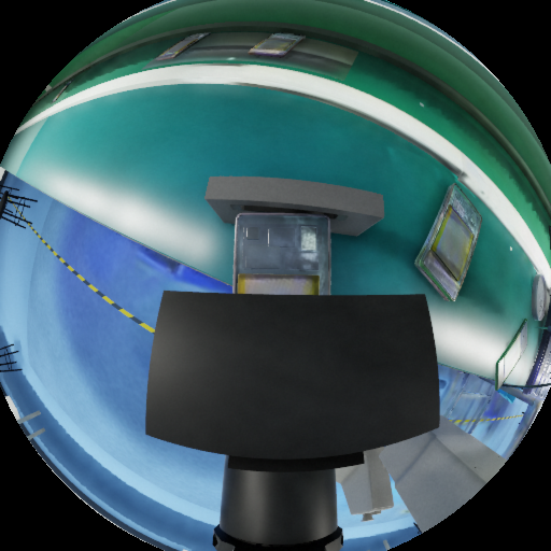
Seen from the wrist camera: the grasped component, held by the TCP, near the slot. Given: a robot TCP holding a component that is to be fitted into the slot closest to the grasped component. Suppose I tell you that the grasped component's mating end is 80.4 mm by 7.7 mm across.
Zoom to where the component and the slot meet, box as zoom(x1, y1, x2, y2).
zoom(190, 100, 400, 310)
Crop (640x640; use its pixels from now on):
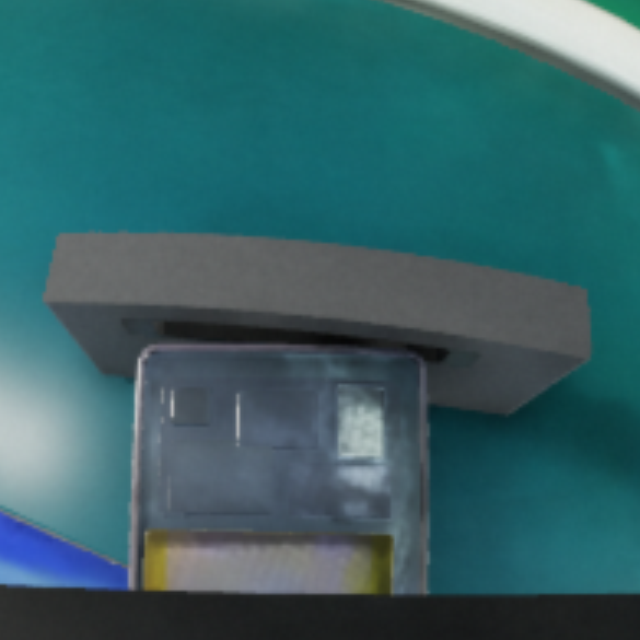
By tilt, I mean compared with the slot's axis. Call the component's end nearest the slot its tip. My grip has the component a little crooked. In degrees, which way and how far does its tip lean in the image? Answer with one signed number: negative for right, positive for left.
4°
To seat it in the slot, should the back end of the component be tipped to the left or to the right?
left
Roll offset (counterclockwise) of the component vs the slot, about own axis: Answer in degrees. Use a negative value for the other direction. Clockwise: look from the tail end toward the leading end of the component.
0
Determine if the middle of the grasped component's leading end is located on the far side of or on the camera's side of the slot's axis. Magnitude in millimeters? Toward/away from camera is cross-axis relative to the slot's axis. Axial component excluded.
Hard to tell from this view: somewhere between 2 mm to the camera's side and 9 mm to the far side. A closer look or another angle would help.
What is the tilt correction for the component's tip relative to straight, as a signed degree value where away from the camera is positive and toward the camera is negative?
+2°
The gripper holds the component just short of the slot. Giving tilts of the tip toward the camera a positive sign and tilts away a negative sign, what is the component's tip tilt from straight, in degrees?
+2°
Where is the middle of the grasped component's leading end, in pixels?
[283, 347]
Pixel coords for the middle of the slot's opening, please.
[301, 339]
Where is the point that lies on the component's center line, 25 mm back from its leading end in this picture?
[281, 433]
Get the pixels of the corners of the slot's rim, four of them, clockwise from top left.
[151, 320], [451, 350], [441, 363], [157, 335]
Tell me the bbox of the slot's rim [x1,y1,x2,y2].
[151, 320, 451, 363]
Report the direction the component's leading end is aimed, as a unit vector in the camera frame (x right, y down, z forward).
[0.02, -1.00, 0.03]
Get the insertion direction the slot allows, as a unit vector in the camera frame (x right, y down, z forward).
[0.10, -0.99, 0.06]
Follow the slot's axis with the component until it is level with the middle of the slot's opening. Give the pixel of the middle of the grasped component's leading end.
[283, 337]
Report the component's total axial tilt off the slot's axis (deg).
5
